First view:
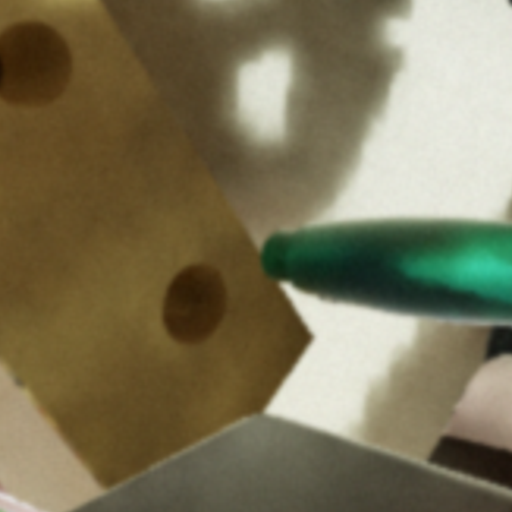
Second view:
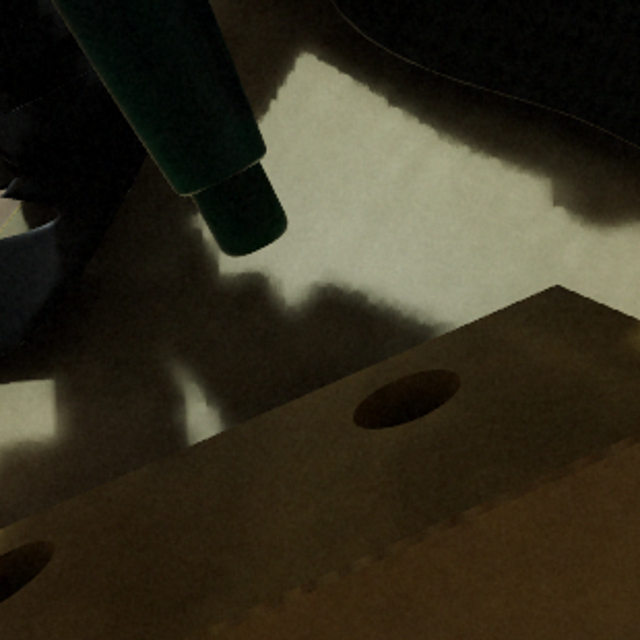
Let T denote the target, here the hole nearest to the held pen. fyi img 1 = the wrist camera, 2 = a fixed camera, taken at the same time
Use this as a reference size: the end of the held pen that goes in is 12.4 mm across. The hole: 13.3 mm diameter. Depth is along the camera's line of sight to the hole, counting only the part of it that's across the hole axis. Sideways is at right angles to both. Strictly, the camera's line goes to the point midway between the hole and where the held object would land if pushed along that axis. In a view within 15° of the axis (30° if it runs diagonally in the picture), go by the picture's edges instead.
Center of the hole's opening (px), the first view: (195, 303)
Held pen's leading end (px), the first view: (276, 255)
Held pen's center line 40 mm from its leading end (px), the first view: (473, 270)
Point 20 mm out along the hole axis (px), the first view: (276, 315)
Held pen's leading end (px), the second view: (260, 245)
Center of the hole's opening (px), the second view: (406, 398)
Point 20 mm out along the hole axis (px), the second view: (339, 232)
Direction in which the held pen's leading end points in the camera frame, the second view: [0.39, 0.80, 0.46]
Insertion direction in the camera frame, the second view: [0.35, 0.83, 0.43]
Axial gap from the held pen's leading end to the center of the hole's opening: 21.3 mm
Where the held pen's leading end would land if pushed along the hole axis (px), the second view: (336, 412)
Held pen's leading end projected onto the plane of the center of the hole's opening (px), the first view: (191, 247)
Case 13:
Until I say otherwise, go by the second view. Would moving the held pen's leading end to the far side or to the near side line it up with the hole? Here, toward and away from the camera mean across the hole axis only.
Near side
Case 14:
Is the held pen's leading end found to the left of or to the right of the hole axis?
Left
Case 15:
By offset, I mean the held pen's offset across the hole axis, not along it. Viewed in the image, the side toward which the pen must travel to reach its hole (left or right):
Right
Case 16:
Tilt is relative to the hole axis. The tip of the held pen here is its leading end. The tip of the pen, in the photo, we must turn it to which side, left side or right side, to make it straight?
left
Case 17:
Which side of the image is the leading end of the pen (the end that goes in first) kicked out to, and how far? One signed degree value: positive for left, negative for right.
-3°
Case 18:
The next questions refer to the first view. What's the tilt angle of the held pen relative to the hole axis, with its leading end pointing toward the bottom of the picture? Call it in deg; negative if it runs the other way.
0
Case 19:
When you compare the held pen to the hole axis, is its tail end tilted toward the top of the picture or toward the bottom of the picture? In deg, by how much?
0°
